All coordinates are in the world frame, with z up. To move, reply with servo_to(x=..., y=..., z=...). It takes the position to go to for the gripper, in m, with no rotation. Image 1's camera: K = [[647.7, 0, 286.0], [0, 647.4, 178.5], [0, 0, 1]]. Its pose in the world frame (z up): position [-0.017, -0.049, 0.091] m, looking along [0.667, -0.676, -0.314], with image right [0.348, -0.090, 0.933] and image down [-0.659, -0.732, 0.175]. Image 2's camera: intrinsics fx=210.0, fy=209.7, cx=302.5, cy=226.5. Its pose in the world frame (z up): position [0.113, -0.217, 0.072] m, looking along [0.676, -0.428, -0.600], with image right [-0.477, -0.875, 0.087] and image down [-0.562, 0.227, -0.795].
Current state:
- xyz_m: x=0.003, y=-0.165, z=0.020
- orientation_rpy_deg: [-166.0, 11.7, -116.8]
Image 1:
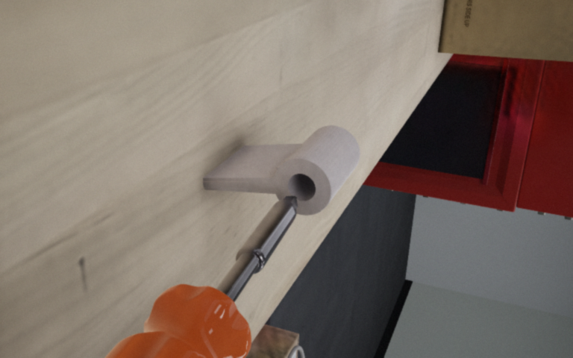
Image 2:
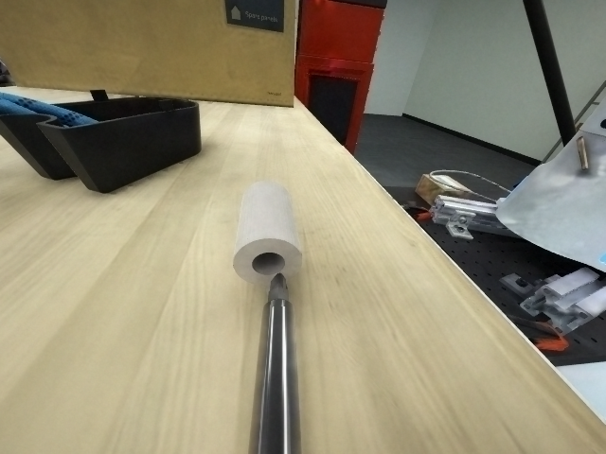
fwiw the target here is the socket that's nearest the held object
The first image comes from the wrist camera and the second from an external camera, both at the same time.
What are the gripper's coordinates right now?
x=0.003, y=-0.165, z=0.020
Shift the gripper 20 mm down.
servo_to(x=0.003, y=-0.165, z=0.000)
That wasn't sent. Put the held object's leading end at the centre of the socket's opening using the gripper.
servo_to(x=0.008, y=-0.163, z=0.022)
